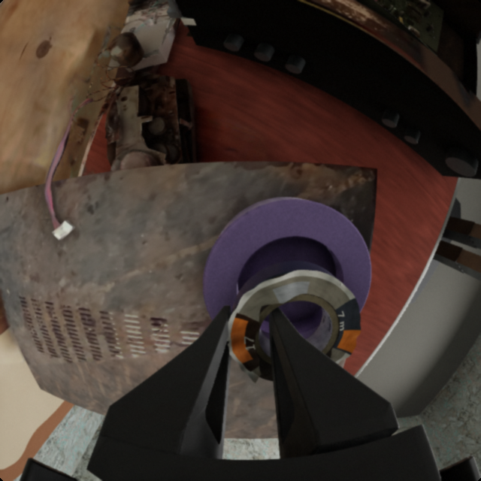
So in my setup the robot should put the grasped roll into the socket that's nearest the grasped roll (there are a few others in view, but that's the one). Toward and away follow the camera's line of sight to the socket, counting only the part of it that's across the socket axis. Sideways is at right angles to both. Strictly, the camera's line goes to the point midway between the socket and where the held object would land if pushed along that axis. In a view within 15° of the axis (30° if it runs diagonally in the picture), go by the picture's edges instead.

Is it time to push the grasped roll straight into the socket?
No. Swing the grasped roll's tail end 4° further from the camera, pivoting on its leading end. Move the grasped roll 5.7 mm to the right and 6.4 mm nearer to the camera. Then guide it straight in.
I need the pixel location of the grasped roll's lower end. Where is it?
[290, 317]
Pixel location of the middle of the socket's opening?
[292, 290]
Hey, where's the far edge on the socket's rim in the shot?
[306, 331]
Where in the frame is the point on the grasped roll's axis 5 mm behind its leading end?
[292, 321]
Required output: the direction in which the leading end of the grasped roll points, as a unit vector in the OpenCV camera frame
[0.05, -0.15, 0.99]
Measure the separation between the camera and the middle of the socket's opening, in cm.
13.4 cm
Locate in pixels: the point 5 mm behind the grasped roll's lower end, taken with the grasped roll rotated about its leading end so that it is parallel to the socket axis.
[292, 322]
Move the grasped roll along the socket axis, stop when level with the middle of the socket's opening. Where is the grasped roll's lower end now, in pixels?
[286, 303]
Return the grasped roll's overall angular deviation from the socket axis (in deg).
4
